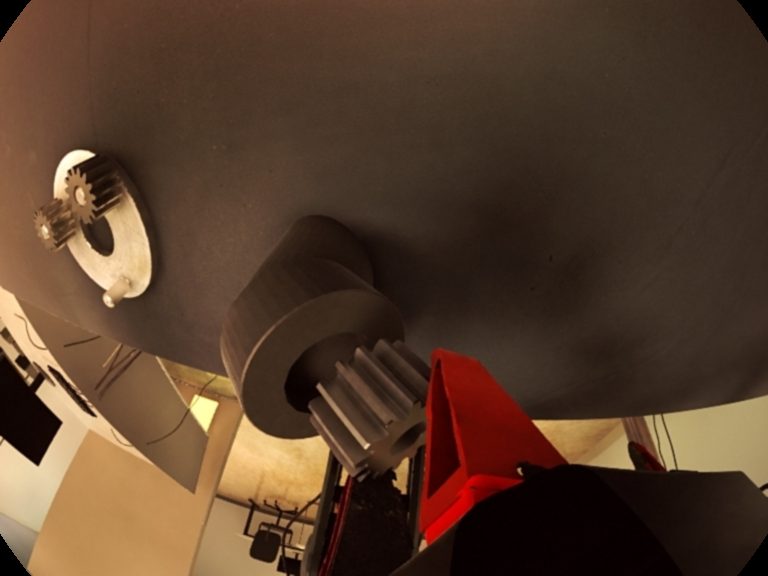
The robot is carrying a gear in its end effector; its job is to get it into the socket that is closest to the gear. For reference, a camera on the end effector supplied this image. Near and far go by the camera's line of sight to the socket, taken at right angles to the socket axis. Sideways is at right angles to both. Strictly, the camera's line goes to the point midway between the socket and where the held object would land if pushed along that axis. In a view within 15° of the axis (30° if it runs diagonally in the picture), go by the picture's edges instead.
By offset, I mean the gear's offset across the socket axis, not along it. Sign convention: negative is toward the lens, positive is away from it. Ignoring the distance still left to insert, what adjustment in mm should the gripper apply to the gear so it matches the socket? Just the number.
11.4

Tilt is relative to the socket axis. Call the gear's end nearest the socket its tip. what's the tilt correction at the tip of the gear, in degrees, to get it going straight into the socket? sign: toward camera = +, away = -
-4°

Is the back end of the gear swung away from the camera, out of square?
Yes
